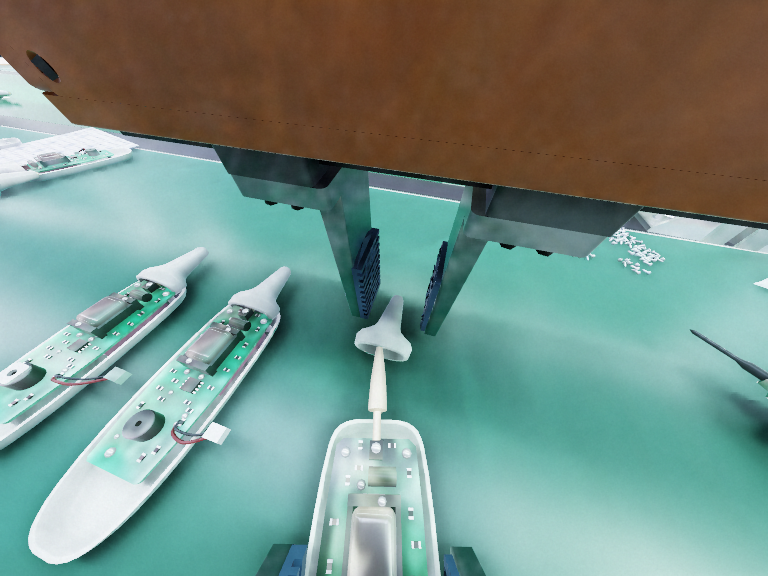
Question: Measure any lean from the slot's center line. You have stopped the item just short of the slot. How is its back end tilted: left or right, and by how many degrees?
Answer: Right, 16°
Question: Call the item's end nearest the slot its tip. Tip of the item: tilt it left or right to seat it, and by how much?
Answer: Right by 16°
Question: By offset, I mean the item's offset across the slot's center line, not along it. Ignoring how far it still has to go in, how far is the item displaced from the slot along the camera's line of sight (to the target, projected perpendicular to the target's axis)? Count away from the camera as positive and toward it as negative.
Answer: -6.8 mm
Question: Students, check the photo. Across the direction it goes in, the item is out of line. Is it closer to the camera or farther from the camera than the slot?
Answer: Closer
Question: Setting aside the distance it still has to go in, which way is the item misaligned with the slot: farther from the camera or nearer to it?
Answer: Nearer
